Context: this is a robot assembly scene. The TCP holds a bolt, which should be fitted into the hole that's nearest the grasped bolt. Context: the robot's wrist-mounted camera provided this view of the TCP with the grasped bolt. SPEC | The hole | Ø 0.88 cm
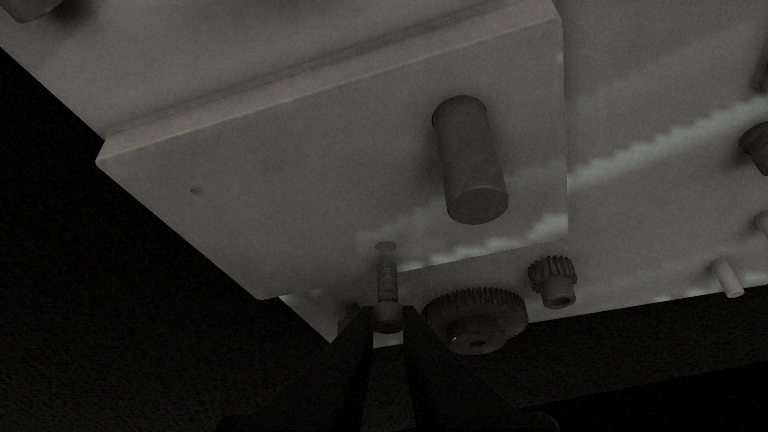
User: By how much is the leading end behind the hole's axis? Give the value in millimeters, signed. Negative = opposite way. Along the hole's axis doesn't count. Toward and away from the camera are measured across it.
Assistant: 3.2
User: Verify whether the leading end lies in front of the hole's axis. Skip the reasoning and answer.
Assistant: no
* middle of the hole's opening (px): x=385, y=247
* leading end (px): x=387, y=265
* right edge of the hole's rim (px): x=396, y=246
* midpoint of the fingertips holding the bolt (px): x=390, y=312
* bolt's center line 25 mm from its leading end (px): x=387, y=319
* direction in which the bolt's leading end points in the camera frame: [-0.01, -0.77, 0.63]
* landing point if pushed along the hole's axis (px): x=386, y=251
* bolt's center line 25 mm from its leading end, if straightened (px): x=389, y=320
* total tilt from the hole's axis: 2°
